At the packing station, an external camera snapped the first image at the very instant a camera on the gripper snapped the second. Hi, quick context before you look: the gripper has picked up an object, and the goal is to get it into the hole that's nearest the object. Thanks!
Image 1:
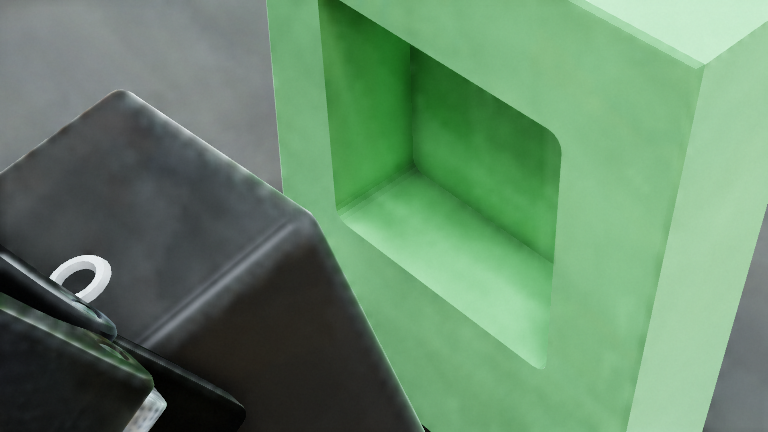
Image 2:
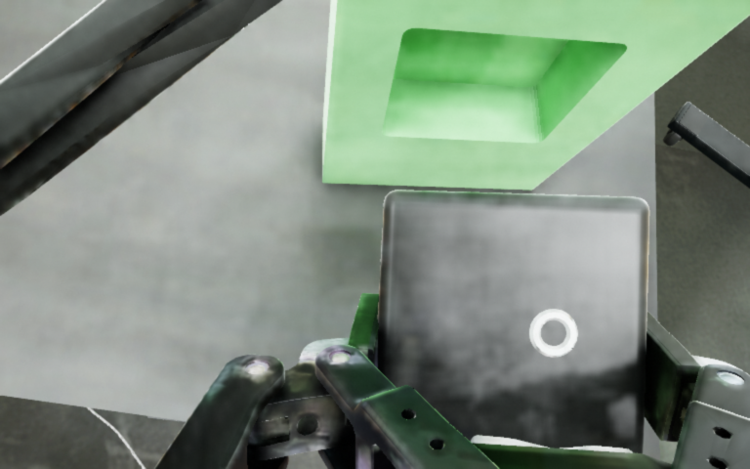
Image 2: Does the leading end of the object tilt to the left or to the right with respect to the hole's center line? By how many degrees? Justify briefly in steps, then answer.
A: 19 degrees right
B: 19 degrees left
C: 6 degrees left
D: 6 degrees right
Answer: Leading end at (498, 206)
50 mm back along its center line: (495, 351)
If it were straight, that would be at (511, 353)
The difference has a component of 16.5 px to the left
At about 3.1 px/mm, that's 16.5 / 3.1 = 5.3 mm
Its back end leans asin(5.3 / 50) = 6° that way, so its leading end points to the right
Final answer: D
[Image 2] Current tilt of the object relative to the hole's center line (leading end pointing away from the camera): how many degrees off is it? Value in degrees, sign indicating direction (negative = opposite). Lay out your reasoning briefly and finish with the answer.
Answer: If it were straight, the object would be seen about 72° from end-on
It's seen about 83° from end-on
Its back end leans 83 - 72 = 11° further from the camera, so its leading end points nearer to the camera
Final answer: -11
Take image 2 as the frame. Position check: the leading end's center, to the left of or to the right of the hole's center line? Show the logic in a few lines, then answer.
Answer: Leading end at (498, 206), hole at (486, 97)
Gap along the axis ≈ 46.1 mm
Pushed straight in, it lands at (489, 88)
Its miss has a component of 3.1 px to the right
Scale that way ≈ 2.73 px/mm
Offset = 3.1 / 2.73 = 1.1 mm
Final answer: right
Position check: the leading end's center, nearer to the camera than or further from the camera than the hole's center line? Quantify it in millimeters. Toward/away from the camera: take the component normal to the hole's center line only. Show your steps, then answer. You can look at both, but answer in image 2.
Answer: Image 2: leading end at (498, 206), hole at (486, 97)
Image 1: leading end at (277, 261), hole at (432, 183)
Let g be the gap along the axis, d the offset away from image 2's camera, and s the offset to the right in image 2
s ≈ 1.1 mm
In image 2 it looks 37.0 mm out along the axis: 0.87 g + 0.5 d = 37.0
In image 1 it looks -4.7 mm across the axis (down is positive): 0.86 d + 0.51 s = -4.7
Solving: g = 46.0 mm, d = -6.1 mm
Final answer: nearer, 6.1 mm
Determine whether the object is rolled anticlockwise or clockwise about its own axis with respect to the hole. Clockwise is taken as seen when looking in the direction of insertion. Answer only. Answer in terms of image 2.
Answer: anticlockwise
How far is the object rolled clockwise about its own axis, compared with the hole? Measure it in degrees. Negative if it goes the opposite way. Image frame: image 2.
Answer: -11
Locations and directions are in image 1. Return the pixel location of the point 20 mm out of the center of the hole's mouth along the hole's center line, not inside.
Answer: (370, 225)
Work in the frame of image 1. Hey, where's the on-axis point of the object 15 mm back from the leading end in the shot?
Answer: (224, 305)
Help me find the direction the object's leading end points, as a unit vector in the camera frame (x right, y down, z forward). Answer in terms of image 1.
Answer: [0.73, -0.61, 0.31]
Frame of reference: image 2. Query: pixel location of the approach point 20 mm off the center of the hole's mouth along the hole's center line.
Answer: (490, 145)
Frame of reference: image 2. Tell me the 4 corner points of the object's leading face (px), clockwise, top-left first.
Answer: (388, 188), (660, 196), (574, 218), (394, 212)
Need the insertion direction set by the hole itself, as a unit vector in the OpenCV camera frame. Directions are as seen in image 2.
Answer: [-0.01, -0.96, 0.26]
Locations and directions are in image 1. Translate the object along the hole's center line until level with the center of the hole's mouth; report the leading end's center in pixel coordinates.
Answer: (429, 162)
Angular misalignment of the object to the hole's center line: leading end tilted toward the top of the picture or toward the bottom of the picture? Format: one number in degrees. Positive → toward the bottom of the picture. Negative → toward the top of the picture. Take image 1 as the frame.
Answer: -6
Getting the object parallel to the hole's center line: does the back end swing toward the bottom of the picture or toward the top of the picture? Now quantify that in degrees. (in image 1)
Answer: up, 6 degrees
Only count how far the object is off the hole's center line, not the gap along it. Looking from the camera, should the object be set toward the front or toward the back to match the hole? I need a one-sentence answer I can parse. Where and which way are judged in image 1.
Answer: It should be set toward the back.
